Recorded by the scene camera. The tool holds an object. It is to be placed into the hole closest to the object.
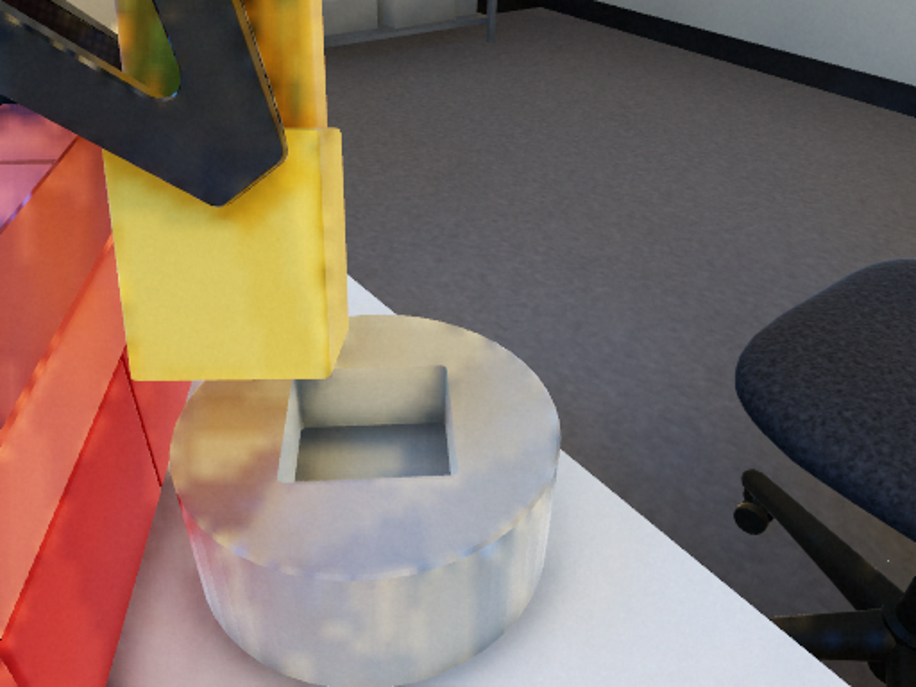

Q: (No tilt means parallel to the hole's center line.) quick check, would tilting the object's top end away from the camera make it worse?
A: yes
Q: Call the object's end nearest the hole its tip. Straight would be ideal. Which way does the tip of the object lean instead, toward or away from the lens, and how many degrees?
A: Toward the lens, 20°
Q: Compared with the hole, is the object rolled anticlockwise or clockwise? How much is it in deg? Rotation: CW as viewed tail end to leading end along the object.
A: clockwise, 3°
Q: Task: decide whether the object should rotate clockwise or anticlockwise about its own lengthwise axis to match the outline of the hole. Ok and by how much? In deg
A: anticlockwise, 3°
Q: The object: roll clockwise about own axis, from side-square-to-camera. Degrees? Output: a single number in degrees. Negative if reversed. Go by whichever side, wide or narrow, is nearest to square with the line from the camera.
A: +14
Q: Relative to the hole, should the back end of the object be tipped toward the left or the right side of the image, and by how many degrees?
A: Toward the left side, 3 degrees
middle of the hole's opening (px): (369, 418)
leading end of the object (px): (252, 351)
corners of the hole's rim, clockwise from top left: (293, 370), (446, 365), (459, 474), (276, 482)
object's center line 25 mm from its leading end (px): (240, 207)
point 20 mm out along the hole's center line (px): (364, 332)
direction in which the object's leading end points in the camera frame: [0.00, 0.96, 0.28]
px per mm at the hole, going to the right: 5.3
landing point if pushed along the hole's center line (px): (264, 425)
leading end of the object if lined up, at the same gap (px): (365, 345)
